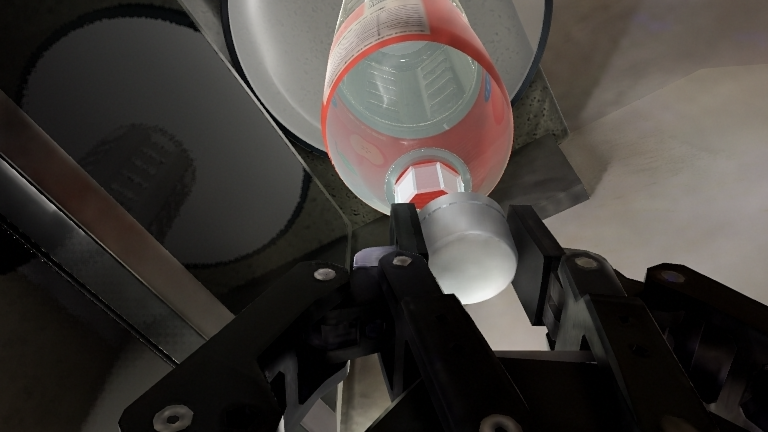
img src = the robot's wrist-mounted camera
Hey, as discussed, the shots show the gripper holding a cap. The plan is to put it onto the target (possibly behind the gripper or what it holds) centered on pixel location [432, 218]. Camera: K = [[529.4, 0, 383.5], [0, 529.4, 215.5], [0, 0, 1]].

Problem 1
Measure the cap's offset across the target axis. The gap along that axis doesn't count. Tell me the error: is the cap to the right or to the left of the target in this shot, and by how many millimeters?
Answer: To the right, 7.8 millimeters

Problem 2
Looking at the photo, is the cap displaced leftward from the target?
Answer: No

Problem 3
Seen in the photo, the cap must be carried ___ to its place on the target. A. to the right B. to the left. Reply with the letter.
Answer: B

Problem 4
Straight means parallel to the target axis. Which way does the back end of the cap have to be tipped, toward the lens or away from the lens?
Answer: Toward the lens

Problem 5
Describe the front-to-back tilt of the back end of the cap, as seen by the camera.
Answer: Leaning away from the camera
